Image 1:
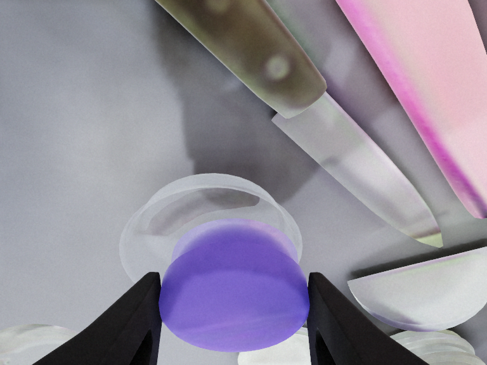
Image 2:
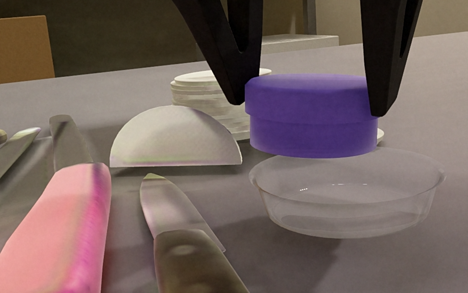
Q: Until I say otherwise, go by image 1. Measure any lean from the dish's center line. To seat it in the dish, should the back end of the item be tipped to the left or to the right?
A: right
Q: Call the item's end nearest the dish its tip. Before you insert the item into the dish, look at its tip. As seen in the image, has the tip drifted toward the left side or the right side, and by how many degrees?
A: The right side, 3 degrees
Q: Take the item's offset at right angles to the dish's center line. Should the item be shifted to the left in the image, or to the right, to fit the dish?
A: It should be shifted to the left.
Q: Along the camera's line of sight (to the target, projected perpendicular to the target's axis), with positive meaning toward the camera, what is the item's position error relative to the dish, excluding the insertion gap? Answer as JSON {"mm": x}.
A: {"mm": 8.3}
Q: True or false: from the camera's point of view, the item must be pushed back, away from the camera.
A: True
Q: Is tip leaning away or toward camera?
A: toward
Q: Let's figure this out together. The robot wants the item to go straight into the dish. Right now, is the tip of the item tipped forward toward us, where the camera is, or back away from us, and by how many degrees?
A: Forward toward us, 2 degrees.
